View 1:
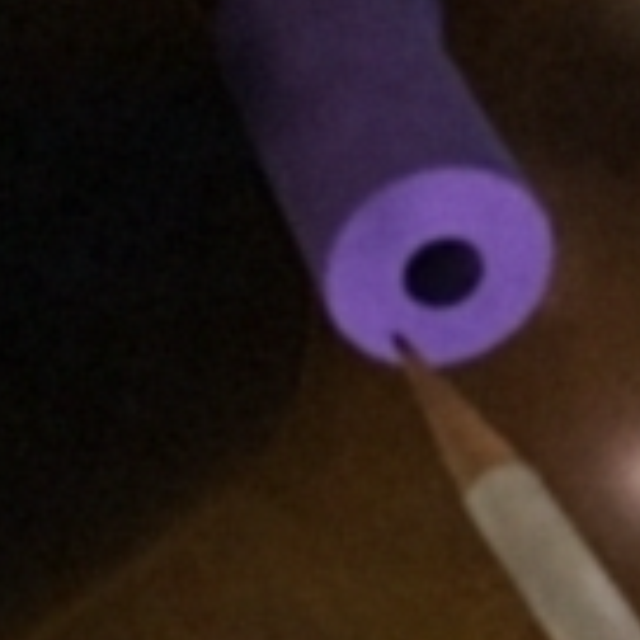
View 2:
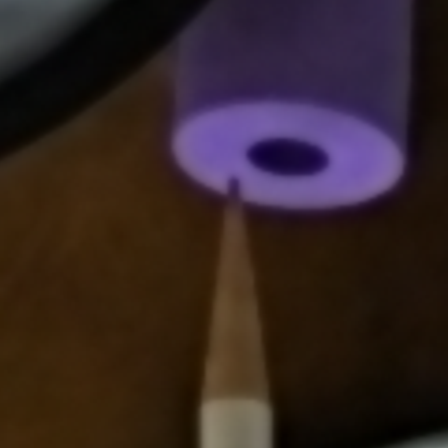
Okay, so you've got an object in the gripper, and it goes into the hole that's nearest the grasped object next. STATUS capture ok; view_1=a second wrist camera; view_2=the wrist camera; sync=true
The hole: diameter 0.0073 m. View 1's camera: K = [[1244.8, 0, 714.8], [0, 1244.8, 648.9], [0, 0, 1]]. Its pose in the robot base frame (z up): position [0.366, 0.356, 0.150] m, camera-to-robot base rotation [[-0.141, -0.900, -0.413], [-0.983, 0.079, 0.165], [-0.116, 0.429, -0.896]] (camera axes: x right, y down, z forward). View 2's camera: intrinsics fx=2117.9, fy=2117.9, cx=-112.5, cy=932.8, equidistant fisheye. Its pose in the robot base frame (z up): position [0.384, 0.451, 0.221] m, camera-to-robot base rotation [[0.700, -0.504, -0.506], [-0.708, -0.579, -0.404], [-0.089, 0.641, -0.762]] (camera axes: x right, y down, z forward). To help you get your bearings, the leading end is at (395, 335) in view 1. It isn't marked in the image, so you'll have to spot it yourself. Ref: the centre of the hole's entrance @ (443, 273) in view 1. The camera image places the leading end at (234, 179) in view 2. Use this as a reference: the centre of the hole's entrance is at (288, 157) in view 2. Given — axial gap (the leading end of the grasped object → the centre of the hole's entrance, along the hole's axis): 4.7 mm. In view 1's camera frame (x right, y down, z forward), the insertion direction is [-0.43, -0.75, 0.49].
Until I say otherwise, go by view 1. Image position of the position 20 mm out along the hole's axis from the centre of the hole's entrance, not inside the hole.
(525, 426)
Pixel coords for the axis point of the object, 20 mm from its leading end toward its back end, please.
(496, 486)
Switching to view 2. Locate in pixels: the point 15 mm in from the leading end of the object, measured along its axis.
(235, 342)
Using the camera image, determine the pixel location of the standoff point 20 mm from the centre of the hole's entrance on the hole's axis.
(273, 364)
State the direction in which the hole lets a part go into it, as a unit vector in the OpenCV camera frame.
[0.12, -0.99, 0.09]
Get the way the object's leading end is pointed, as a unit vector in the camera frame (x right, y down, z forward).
[0.04, -1.00, 0.05]
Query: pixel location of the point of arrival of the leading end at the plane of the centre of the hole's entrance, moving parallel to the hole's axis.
(237, 132)
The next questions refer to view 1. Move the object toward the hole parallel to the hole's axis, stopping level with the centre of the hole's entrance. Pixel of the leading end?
(379, 302)
